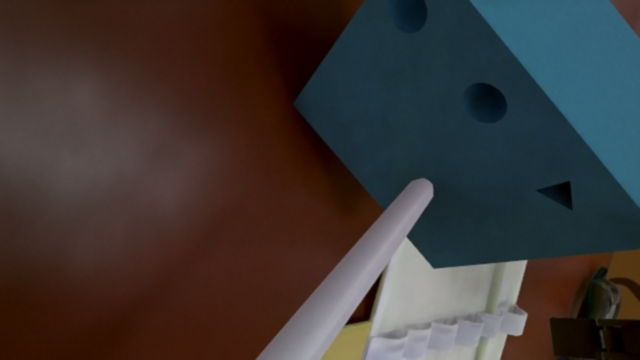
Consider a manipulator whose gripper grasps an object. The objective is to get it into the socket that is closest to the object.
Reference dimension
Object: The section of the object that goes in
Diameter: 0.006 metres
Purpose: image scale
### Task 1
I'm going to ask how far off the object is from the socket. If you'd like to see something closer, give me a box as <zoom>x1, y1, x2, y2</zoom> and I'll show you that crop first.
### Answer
<zoom>230, 30, 540, 340</zoom>
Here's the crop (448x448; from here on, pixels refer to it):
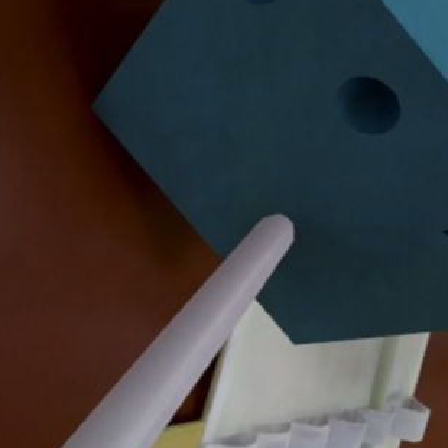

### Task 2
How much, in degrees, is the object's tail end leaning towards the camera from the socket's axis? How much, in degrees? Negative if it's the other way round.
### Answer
-5

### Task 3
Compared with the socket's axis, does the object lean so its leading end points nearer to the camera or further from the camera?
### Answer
Nearer

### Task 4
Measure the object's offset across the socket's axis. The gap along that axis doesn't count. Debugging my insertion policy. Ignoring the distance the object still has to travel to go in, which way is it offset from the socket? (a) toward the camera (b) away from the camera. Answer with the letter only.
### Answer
b

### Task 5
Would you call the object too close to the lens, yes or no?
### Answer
No

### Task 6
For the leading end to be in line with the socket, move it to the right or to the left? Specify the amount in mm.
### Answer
2 mm left
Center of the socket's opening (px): (366, 106)
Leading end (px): (283, 222)
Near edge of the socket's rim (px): (386, 84)
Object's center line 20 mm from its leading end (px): (183, 350)
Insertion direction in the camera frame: [0.66, -0.60, 0.45]
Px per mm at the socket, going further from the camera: 6.2
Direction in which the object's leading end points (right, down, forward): [0.63, -0.67, 0.38]
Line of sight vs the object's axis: 58 degrees
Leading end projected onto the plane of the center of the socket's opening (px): (369, 127)
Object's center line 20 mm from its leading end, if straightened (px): (179, 338)
